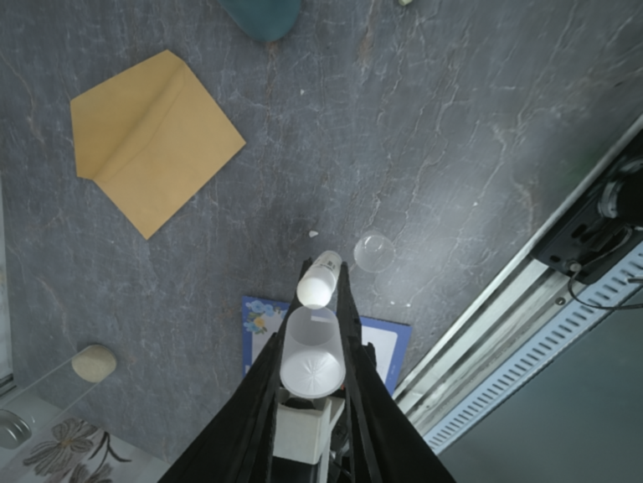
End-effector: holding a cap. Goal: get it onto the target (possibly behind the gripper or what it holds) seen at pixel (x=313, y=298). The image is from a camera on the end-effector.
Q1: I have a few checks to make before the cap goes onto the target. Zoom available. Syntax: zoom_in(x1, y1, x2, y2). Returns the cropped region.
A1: zoom_in(220, 250, 390, 420)
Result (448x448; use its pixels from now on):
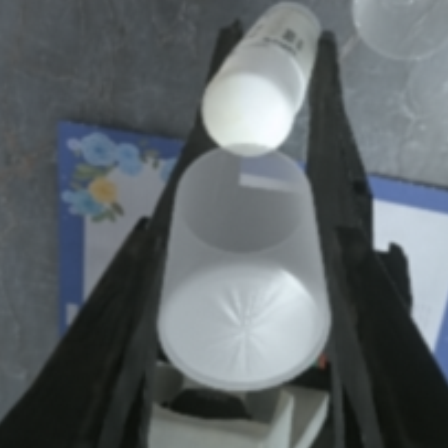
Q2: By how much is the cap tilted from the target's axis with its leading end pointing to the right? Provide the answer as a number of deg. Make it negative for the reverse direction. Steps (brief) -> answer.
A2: Leading end at [244, 201]
20 mm back along its center line: [244, 287]
If it were straight, that would be at [219, 285]
The difference has a component of 24.4 px to the right
At about 6.44 px/mm, that's 24.4 / 6.44 = 3.8 mm
Its rear end leans asin(3.8 / 20) = 11° that way, so its leading end points to the left
So: -11
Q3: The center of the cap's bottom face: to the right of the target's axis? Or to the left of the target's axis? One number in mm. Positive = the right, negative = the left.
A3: 4.4
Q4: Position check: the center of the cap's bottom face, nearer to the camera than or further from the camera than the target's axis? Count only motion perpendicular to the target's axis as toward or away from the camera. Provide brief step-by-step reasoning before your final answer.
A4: Leading end at [244, 201], target at [245, 128]
Gap along the axis ≈ 33.1 mm
Pushed straight on, it lands at [270, 109]
Its miss has a component of 25.8 px nearer to the camera
Scale that way ≈ 3.58 px/mm
Offset = 25.8 / 3.58 = 7.2 mm
So: Nearer
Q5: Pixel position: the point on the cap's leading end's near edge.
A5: [262, 144]
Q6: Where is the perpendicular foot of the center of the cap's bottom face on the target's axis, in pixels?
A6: [212, 222]
